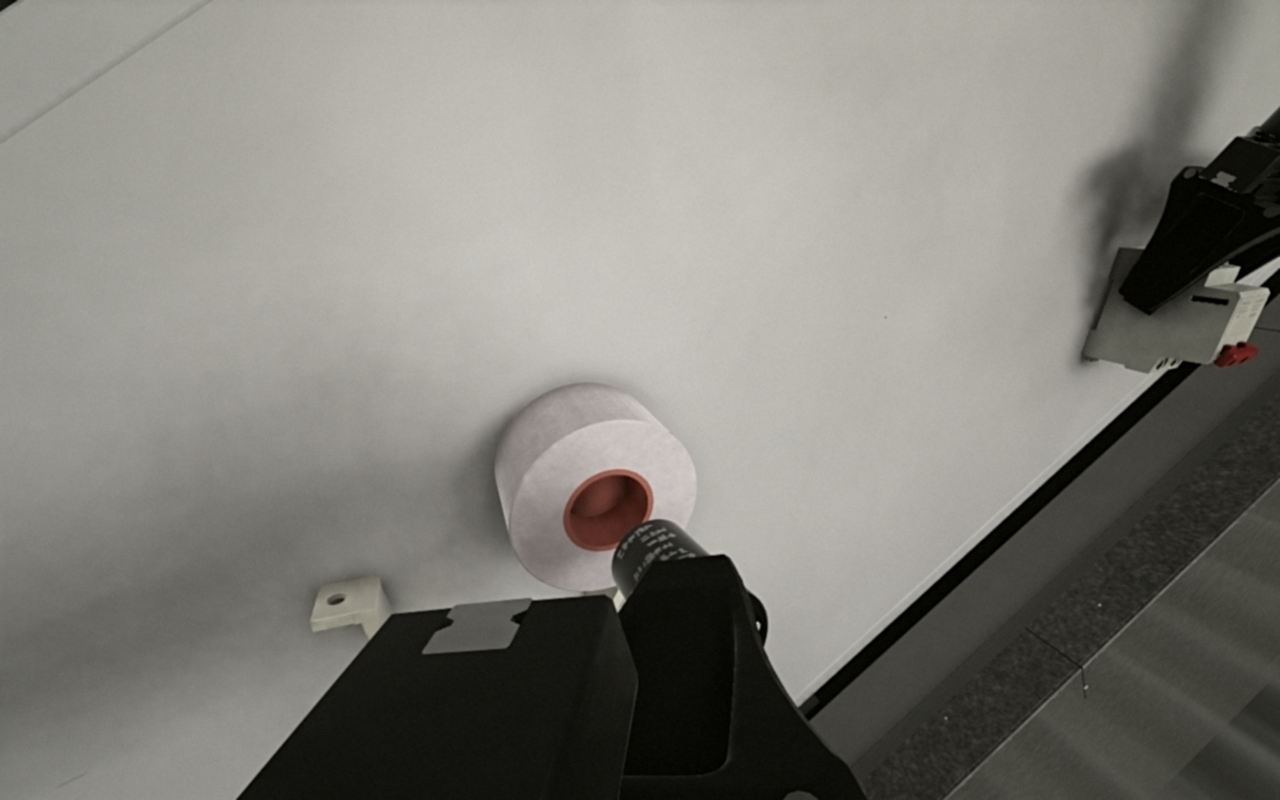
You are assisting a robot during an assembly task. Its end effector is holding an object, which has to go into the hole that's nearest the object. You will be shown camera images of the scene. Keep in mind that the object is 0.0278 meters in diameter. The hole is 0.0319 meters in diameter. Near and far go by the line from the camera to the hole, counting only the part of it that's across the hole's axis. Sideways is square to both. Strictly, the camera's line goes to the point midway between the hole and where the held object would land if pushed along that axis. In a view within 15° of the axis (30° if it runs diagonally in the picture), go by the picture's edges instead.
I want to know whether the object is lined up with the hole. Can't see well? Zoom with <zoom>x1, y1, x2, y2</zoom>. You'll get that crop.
<zoom>550, 390, 750, 590</zoom>
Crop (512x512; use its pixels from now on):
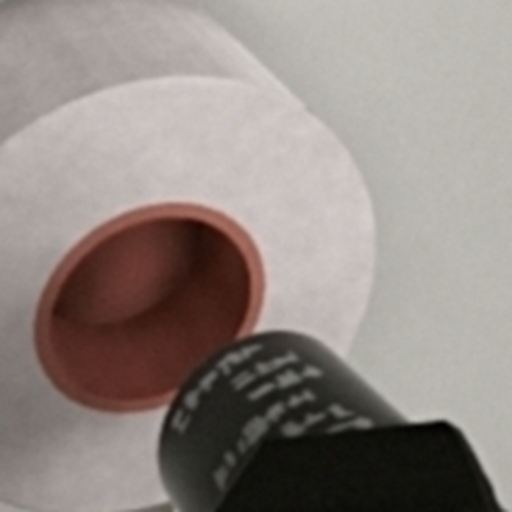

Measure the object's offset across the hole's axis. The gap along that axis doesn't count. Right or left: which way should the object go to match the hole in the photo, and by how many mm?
Left, 4 mm

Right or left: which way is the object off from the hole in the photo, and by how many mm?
Right, 4 mm

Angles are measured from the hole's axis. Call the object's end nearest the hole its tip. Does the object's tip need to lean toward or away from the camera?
It needs to lean toward the camera.

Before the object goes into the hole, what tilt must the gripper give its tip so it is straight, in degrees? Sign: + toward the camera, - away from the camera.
+8°

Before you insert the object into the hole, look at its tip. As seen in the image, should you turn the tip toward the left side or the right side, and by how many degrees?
The right side, 5 degrees

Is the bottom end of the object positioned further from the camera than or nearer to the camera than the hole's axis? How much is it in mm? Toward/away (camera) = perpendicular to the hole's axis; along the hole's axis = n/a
Nearer, 1 mm
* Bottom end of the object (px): (255, 428)
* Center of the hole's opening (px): (153, 310)
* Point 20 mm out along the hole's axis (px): (200, 391)
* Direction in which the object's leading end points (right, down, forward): [-0.40, -0.19, 0.90]
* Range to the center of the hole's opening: 19.0 cm
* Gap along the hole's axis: 32 mm
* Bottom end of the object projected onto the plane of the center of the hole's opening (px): (173, 294)
